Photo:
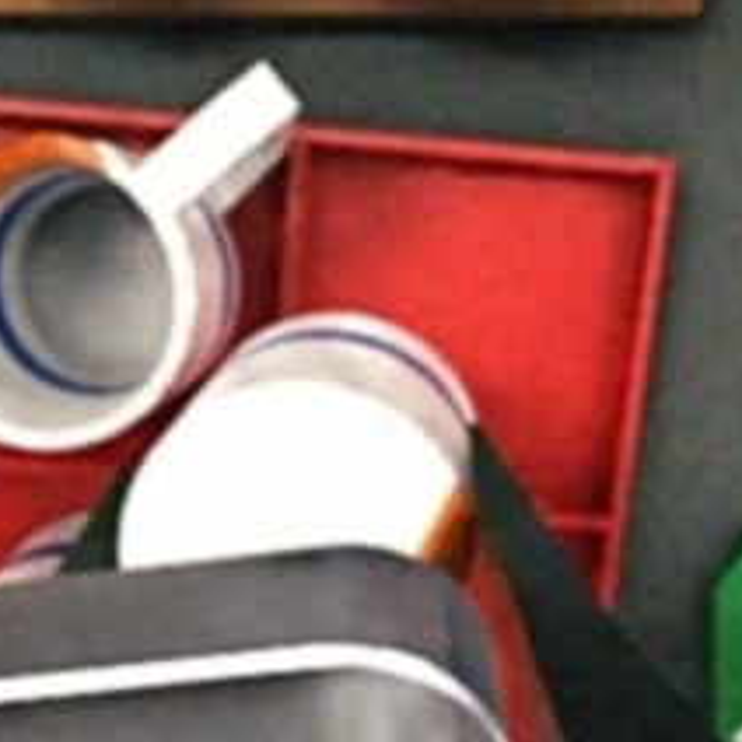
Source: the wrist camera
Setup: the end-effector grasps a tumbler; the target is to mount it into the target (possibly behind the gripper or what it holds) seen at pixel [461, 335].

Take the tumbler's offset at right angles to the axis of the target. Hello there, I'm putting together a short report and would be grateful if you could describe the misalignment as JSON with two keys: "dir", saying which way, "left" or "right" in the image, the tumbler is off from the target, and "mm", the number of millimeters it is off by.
{"dir": "left", "mm": 23.8}
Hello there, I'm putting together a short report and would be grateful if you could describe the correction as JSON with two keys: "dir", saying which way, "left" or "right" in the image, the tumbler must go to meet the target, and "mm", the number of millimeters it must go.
{"dir": "right", "mm": 23.8}
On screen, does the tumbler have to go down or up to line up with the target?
Up
